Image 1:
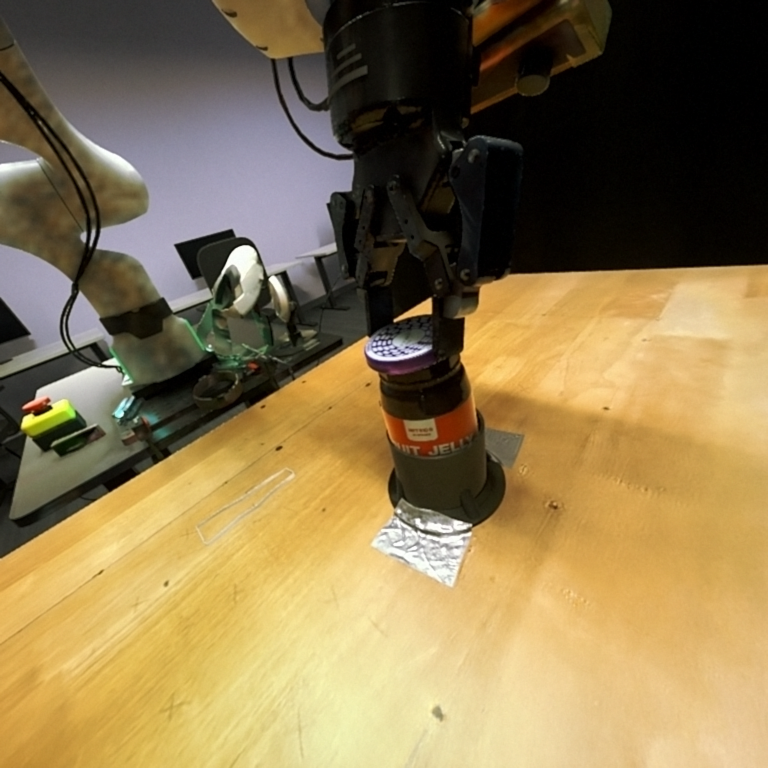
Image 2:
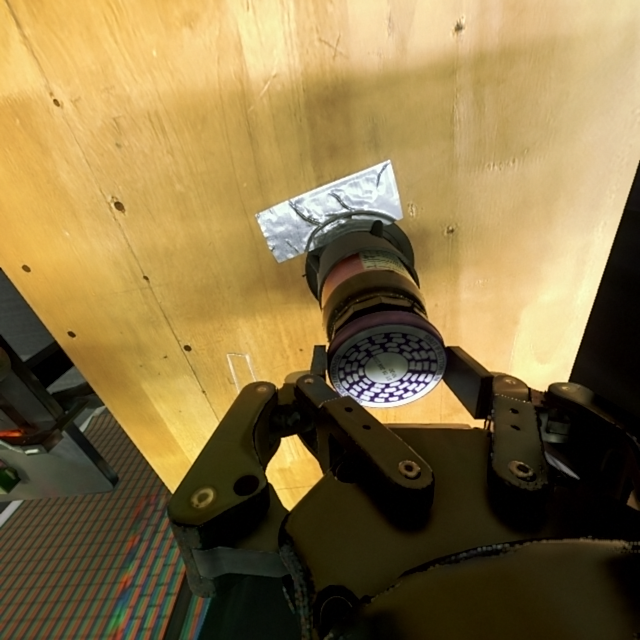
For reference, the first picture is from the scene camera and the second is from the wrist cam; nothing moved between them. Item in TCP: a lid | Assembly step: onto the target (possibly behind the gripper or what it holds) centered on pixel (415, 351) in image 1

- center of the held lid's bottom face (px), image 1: (411, 346)
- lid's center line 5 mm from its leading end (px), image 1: (409, 340)
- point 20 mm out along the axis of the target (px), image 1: (410, 326)
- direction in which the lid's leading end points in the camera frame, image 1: [0.31, 0.79, 0.52]
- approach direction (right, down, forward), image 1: [0.24, 0.84, 0.48]
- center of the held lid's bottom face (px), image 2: (384, 359)
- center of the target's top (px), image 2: (382, 348)
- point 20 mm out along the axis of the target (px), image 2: (388, 370)
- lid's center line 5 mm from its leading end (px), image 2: (385, 365)
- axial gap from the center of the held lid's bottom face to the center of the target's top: 6 mm
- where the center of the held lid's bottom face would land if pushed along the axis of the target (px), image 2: (382, 353)
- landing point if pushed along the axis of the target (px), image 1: (412, 354)

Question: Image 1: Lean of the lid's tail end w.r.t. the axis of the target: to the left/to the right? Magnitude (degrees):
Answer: left, 4°

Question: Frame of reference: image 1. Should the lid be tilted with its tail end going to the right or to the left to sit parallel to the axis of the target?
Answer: right

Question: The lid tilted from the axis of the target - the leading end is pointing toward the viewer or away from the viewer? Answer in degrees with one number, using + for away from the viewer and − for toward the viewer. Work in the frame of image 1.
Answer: 3

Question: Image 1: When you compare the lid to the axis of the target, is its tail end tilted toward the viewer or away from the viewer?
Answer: toward

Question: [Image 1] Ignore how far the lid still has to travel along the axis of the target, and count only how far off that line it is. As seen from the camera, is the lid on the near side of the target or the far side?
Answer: near

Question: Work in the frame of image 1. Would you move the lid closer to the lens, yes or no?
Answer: No
